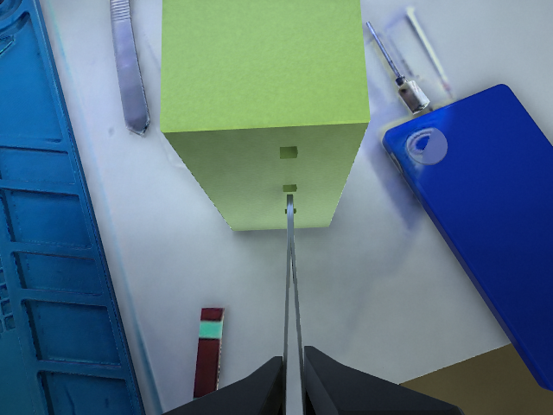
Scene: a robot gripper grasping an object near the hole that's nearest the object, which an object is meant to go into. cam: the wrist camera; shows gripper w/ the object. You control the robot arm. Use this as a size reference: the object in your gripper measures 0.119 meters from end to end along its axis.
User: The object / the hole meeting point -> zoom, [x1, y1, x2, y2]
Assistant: [220, 160, 340, 280]
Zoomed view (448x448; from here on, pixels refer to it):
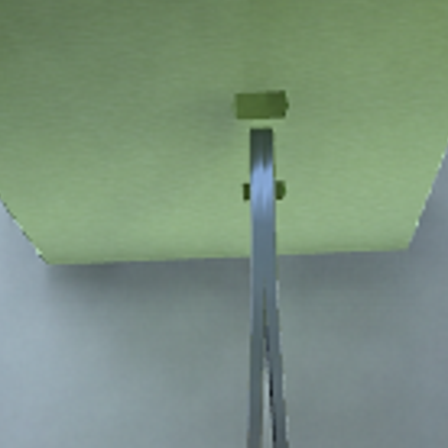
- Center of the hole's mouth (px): (260, 106)
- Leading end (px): (261, 133)
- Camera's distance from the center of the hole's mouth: 16.9 cm
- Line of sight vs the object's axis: 68.2 degrees
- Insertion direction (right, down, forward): [-0.04, -0.97, 0.22]
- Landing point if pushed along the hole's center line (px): (259, 101)
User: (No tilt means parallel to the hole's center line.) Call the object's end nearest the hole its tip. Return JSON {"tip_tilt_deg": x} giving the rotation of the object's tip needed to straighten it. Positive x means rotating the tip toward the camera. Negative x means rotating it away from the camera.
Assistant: {"tip_tilt_deg": 7.6}
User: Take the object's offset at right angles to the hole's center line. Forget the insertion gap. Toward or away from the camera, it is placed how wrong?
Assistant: Too much toward the camera
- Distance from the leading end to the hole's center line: 1.8 mm
